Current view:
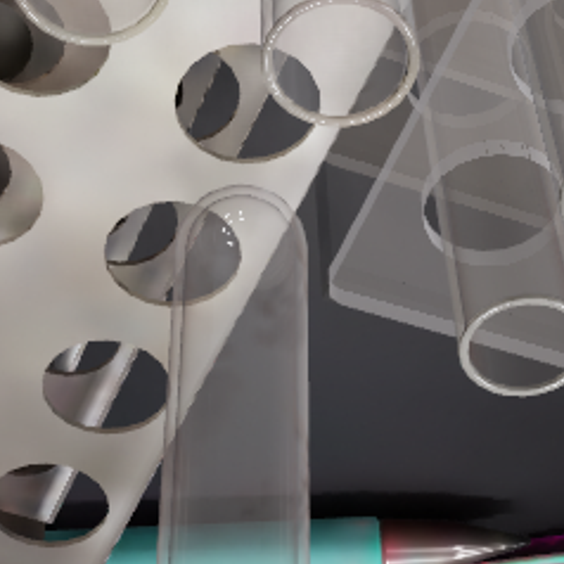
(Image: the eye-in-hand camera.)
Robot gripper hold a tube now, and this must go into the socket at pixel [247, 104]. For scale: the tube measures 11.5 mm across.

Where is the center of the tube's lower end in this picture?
(242, 200)

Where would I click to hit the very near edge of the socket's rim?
(247, 42)

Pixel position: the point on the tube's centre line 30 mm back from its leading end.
(235, 486)

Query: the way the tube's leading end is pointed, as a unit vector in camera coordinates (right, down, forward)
[0.01, -0.73, 0.68]

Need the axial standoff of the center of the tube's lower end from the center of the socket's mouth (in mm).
2.1 mm

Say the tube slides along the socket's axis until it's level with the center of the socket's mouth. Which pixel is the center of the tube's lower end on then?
(242, 186)

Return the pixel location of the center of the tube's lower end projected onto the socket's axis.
(247, 118)

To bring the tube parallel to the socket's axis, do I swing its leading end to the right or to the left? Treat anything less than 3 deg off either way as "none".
none

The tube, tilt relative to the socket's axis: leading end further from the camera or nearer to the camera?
nearer

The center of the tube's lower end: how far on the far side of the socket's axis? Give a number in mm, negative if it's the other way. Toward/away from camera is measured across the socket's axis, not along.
9.0

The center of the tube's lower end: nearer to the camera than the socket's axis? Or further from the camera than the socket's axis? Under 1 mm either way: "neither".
further
